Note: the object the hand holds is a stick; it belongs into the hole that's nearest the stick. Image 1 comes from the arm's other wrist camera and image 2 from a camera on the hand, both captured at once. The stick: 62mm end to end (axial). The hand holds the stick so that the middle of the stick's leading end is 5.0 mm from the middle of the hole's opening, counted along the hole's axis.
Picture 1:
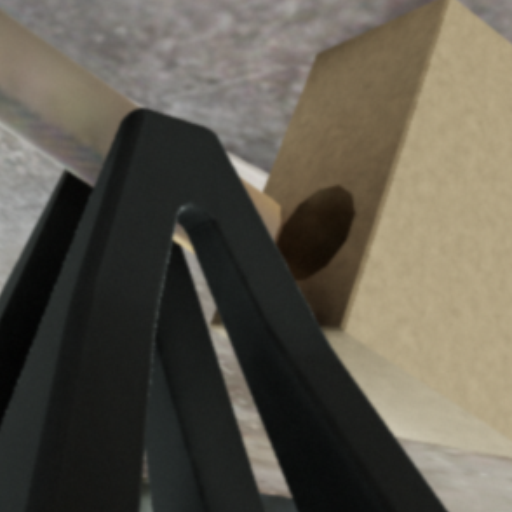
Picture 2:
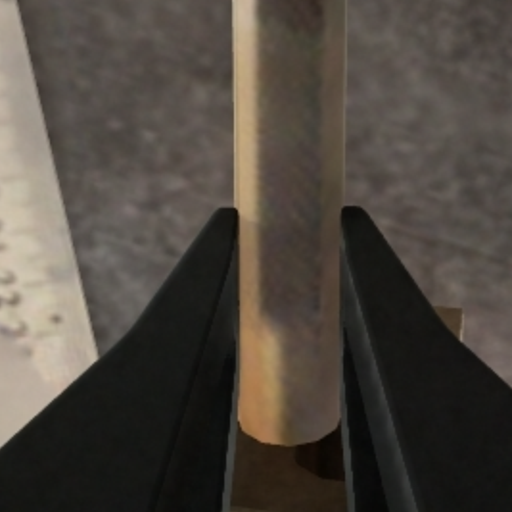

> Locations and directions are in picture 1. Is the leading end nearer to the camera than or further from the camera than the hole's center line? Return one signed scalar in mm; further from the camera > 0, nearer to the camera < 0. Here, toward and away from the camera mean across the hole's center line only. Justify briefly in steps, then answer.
Picture 1: leading end at (249, 237), hole at (312, 233)
Picture 2: leading end at (289, 414), hole at (350, 442)
Let g be the gap along the axis, d the offset away from picture 1's camera, and s the offset downward in picture 1
s ≈ 5.8 mm
In picture 1 it looks 7.2 mm out along the axis: 0.86 g + 0.51 d - 0.01 s = 7.2
In picture 2 it looks -8.1 mm across the axis (right is positive): -0.81 d - 0.58 s = -8.1
Solving: g = 5.0 mm, d = 5.8 mm
So: +5.8
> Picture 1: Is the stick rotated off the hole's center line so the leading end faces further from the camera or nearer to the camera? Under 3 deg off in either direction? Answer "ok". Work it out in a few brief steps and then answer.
Leading end at (249, 237)
30 mm back along its center line: (93, 132)
If it were straight, that would be at (92, 133)
The difference has a component of 0.1 px nearer to the camera
At about 1.69 px/mm, that's 0.1 / 1.69 = 0.1 mm
Its tail end leans asin(0.1 / 30) = 0° that way
So: ok
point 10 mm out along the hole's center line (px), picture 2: (350, 374)
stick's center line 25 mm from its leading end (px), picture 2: (288, 235)
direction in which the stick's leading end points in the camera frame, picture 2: [0.00, 0.98, 0.18]
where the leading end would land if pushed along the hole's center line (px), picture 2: (289, 447)
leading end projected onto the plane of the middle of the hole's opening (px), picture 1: (274, 253)
